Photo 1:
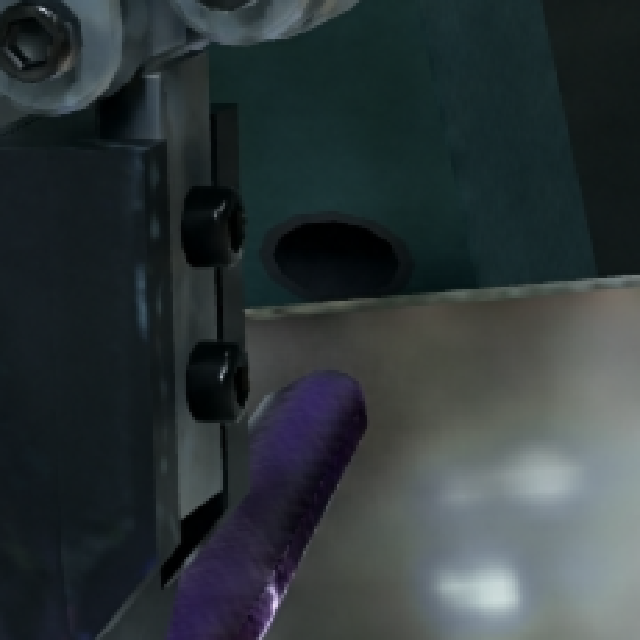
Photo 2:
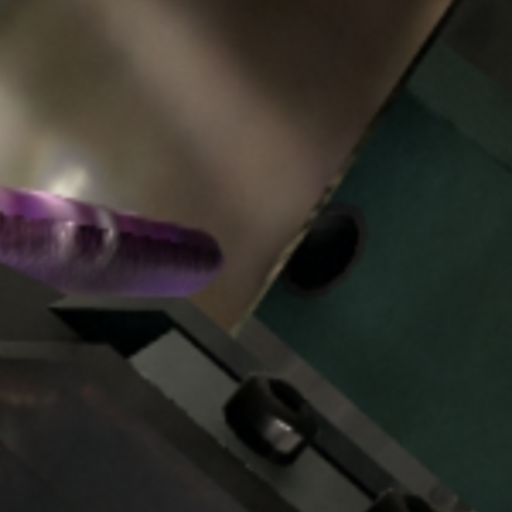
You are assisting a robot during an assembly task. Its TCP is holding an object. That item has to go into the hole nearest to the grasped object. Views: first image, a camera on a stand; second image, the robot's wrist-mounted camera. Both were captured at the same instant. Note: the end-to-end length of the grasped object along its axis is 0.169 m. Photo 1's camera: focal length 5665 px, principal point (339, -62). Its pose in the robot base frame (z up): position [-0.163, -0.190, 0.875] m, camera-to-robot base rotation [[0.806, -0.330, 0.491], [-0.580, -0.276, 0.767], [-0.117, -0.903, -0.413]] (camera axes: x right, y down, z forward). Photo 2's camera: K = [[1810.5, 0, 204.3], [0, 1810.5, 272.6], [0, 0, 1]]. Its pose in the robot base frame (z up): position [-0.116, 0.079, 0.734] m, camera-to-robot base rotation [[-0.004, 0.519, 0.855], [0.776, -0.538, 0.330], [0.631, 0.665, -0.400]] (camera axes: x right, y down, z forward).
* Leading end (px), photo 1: (335, 381)
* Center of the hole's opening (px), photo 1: (336, 259)
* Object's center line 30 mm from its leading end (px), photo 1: (224, 573)
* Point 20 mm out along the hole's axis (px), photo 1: (289, 381)
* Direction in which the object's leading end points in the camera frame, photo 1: [0.27, -0.40, 0.87]
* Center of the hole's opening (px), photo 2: (322, 250)
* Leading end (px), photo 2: (210, 268)
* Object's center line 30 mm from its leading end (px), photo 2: (53, 251)
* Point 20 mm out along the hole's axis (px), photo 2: (228, 247)
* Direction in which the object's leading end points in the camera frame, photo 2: [0.46, 0.05, 0.89]
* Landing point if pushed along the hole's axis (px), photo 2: (300, 269)
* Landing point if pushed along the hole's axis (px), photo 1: (378, 265)
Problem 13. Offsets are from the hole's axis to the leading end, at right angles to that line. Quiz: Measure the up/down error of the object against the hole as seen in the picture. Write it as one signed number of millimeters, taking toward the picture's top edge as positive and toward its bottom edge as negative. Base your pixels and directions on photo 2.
-2.2 mm
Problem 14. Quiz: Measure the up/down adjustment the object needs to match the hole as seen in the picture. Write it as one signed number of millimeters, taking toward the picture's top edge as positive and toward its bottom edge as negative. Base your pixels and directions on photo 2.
+2.2 mm
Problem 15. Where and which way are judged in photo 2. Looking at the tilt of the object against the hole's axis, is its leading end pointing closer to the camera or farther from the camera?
Farther
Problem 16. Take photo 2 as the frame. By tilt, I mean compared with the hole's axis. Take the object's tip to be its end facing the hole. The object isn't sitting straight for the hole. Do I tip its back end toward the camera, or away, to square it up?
Away
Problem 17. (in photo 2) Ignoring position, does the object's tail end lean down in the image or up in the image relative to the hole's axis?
Up
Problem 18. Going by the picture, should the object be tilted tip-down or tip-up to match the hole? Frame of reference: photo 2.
tip-up
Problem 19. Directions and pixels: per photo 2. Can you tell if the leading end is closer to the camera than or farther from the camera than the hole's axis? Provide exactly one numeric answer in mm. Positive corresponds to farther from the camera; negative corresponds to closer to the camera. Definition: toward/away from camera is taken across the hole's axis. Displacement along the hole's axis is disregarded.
2.7
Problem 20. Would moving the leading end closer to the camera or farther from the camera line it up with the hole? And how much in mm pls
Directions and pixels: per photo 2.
Closer, 2.7 mm
